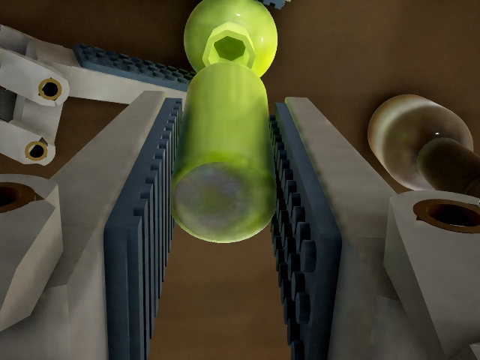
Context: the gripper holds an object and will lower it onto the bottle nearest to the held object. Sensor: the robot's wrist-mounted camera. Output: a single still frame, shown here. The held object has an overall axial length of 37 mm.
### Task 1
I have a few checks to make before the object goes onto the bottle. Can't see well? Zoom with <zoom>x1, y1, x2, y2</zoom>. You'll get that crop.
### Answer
<zoom>70, 0, 320, 250</zoom>
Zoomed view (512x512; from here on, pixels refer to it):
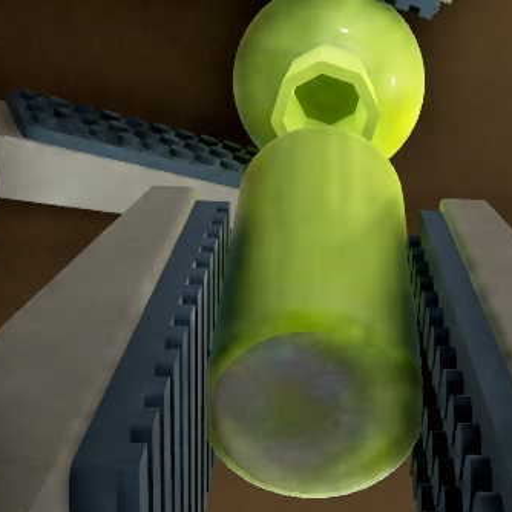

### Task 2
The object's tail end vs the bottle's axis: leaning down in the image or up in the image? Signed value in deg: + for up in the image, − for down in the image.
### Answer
-16

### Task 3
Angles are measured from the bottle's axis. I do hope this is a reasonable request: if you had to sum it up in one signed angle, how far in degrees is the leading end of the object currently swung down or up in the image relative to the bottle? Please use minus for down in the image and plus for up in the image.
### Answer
+16°
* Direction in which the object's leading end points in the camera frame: [0.00, -0.57, 0.82]
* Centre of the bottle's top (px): [325, 117]

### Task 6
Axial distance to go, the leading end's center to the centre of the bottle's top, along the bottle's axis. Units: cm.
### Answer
Unclear when looking along the axis: about 1.3 to 2.8 cm. A look from the side would help.
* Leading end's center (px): [321, 200]
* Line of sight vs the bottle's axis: 6°
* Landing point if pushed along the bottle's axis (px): [322, 168]

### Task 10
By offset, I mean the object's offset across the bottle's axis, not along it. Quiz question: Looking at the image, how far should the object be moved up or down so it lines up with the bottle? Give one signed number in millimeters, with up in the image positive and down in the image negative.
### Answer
+6 mm

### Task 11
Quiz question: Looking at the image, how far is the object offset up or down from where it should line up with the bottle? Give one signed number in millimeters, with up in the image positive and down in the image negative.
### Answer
-6 mm

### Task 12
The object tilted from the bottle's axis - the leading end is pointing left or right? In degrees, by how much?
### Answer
1° right
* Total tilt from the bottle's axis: 16°
